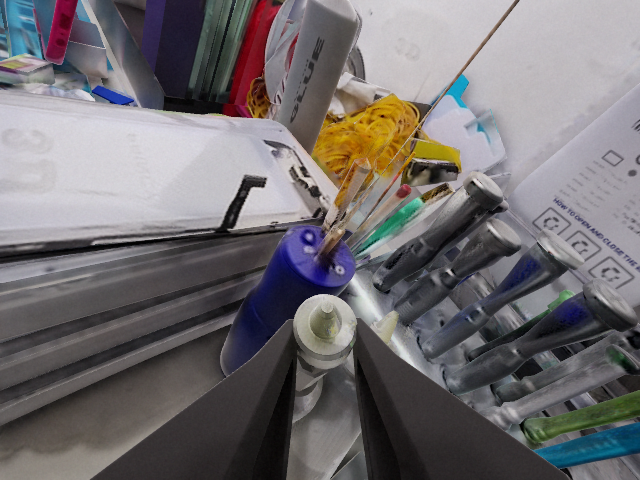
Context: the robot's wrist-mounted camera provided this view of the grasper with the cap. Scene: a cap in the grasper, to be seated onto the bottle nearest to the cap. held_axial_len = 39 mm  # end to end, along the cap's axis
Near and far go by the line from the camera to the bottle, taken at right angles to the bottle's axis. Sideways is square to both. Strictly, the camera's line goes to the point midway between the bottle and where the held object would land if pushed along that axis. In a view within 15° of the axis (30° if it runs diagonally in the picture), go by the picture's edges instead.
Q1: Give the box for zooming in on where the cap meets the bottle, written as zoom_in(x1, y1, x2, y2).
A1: zoom_in(250, 260, 450, 460)
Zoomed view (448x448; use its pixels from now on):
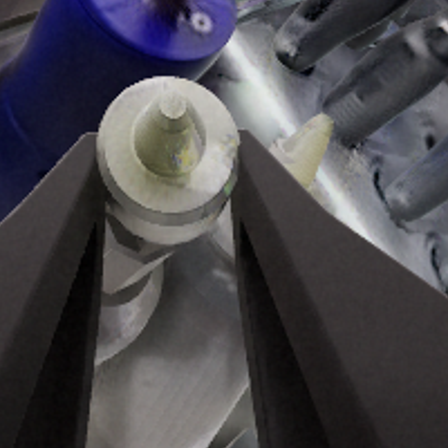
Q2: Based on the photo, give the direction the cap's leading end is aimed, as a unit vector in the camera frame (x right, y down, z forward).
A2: [0.00, 0.54, 0.84]
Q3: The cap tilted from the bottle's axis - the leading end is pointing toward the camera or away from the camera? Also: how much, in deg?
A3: away, 25°
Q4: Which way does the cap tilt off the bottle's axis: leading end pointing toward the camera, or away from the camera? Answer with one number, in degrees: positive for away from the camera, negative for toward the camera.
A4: 25
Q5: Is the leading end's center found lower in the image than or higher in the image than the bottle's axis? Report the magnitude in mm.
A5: higher, 1.8 mm
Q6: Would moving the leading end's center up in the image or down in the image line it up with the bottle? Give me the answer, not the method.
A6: down
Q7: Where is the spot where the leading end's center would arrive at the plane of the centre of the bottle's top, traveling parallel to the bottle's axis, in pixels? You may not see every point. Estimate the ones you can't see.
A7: [130, 212]
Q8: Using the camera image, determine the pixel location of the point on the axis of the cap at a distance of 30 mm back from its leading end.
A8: [166, 123]
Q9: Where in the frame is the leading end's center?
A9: [164, 177]
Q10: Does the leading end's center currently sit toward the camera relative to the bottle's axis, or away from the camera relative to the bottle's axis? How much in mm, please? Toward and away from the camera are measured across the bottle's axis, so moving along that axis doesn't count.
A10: toward, 1.2 mm
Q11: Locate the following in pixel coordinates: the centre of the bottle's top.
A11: [140, 215]
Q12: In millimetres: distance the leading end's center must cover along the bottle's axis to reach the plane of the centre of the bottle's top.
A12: 16.0 mm
